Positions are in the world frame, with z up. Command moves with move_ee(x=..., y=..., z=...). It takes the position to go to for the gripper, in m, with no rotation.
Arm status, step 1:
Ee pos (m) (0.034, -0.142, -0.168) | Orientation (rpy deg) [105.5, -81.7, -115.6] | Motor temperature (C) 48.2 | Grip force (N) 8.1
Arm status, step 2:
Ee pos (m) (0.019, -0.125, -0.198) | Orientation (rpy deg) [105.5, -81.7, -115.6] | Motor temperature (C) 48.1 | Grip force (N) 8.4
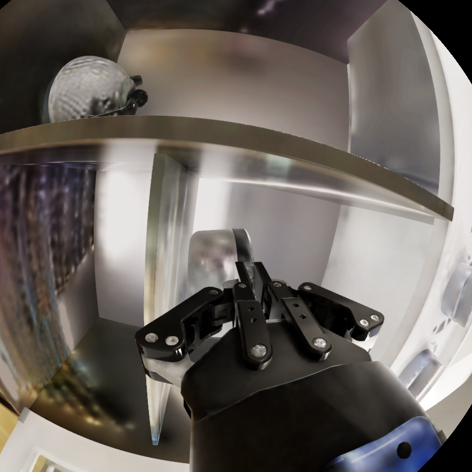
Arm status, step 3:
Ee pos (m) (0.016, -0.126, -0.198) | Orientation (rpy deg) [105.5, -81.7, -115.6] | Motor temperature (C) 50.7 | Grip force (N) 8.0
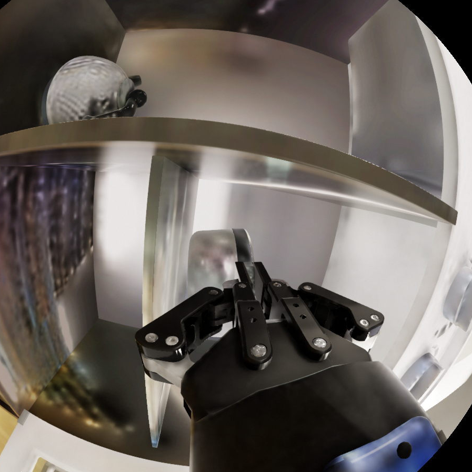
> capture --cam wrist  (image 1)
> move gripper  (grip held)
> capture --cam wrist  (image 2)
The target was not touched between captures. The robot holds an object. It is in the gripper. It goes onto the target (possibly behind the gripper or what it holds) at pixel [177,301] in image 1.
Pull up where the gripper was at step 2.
(0.019, -0.125, -0.198)
